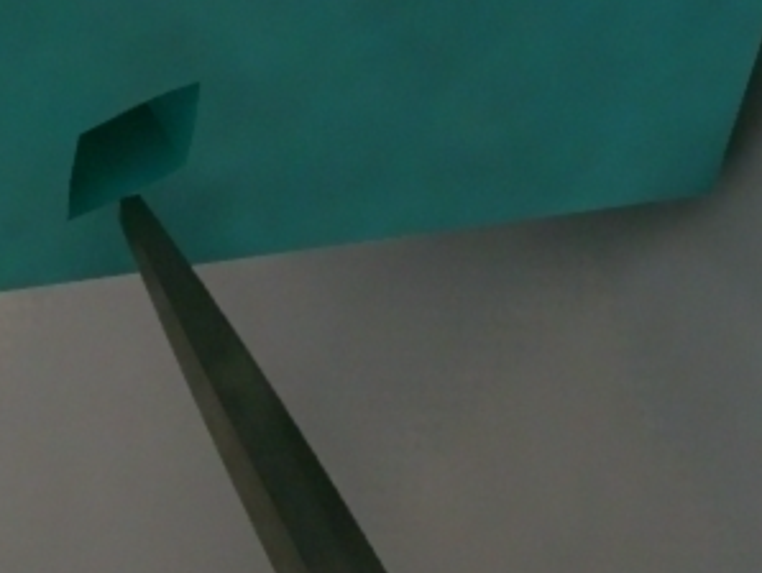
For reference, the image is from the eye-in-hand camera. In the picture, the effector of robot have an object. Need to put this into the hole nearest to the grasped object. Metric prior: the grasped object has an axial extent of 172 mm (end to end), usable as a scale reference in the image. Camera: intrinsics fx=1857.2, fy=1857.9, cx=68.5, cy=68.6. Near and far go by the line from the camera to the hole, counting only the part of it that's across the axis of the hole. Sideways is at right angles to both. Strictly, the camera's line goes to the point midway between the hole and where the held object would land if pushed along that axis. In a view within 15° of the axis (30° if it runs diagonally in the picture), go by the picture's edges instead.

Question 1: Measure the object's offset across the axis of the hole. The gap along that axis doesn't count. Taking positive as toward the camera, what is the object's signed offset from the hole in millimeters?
-3.3 mm
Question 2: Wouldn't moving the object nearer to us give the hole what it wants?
Yes
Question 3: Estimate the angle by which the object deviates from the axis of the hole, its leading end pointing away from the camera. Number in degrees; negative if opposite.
-5
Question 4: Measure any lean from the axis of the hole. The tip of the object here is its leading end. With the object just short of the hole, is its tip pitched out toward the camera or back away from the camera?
Out toward the camera
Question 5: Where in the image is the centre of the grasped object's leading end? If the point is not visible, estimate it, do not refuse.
(126, 202)
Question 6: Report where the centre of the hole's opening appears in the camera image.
(133, 150)
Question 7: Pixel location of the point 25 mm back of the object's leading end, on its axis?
(265, 458)
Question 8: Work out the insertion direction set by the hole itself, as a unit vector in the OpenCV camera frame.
[-0.30, -0.53, 0.79]
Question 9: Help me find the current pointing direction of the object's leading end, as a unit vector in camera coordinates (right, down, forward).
[-0.33, -0.59, 0.74]
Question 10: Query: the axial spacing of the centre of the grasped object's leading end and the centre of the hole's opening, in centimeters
0.09 cm
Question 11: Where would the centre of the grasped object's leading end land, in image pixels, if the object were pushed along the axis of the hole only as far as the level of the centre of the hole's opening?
(122, 195)
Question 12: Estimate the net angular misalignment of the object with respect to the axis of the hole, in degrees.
5°
